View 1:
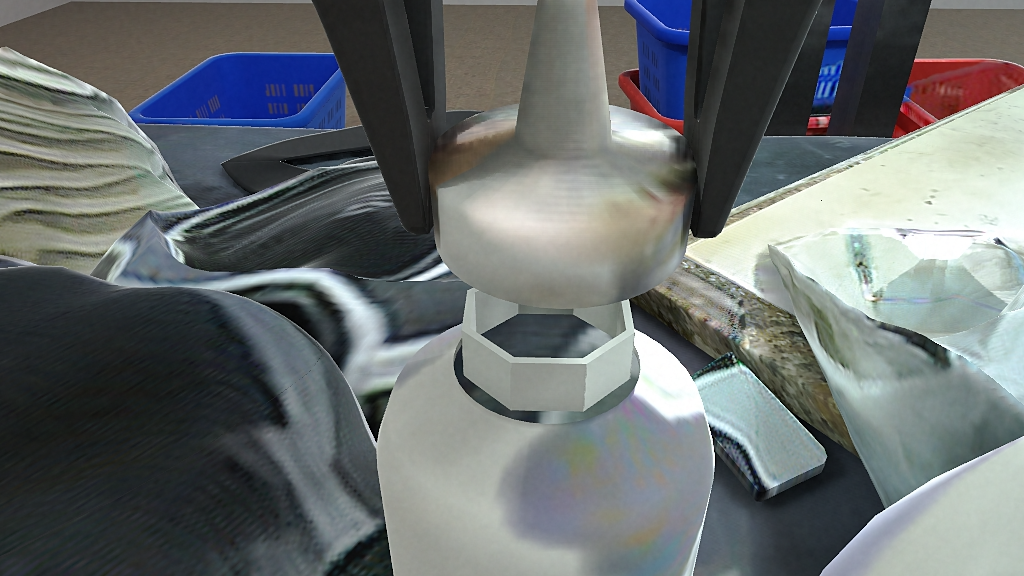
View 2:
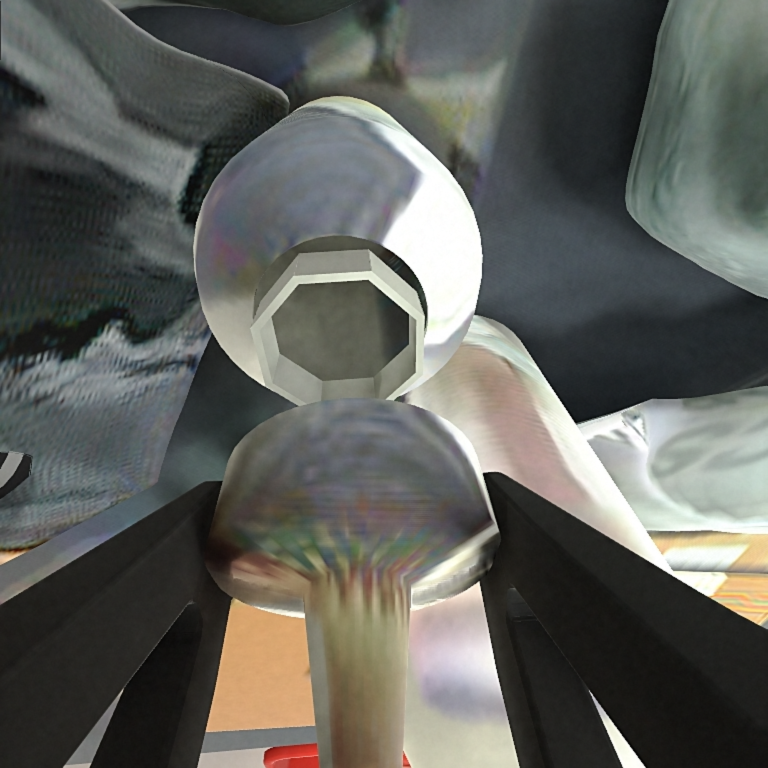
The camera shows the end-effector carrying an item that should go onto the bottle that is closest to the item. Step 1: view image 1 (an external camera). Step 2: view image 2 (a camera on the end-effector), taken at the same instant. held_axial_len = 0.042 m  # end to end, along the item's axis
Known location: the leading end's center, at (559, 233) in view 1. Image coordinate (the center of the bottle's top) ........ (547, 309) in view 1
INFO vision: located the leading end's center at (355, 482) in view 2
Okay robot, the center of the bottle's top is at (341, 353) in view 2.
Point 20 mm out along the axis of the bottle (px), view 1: (549, 208)
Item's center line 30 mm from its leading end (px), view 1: (566, 30)
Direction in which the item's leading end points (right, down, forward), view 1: [0.01, 0.79, 0.62]
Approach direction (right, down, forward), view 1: [0.01, 0.84, 0.54]
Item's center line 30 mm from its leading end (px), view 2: (360, 742)
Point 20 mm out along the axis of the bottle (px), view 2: (339, 430)
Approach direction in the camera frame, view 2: [-0.07, -0.59, 0.80]
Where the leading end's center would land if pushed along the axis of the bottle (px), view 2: (353, 396)
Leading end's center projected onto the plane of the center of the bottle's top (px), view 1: (556, 344)
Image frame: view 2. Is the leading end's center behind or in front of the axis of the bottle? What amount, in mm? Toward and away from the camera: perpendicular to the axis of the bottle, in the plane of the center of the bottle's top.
Behind, 9.9 mm
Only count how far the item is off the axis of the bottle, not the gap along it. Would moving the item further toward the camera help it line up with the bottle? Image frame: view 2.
Yes
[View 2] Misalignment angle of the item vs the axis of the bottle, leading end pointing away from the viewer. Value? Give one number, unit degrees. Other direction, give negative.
-5
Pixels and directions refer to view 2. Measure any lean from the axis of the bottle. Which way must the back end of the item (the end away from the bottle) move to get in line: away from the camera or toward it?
Toward it
